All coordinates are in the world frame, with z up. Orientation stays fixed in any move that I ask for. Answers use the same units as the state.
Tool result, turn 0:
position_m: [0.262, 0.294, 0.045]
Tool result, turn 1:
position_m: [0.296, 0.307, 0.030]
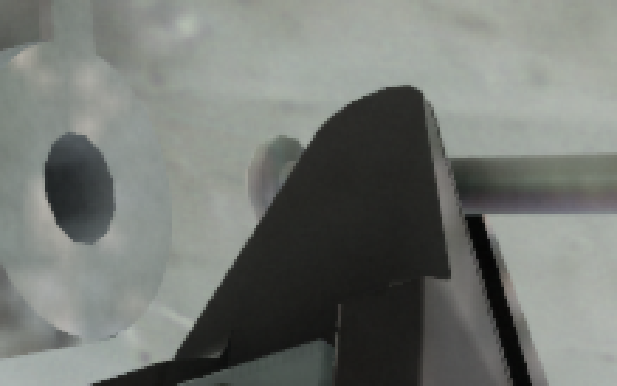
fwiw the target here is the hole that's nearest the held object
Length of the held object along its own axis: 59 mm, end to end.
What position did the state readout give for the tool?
[0.296, 0.307, 0.030]
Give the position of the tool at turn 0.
[0.262, 0.294, 0.045]
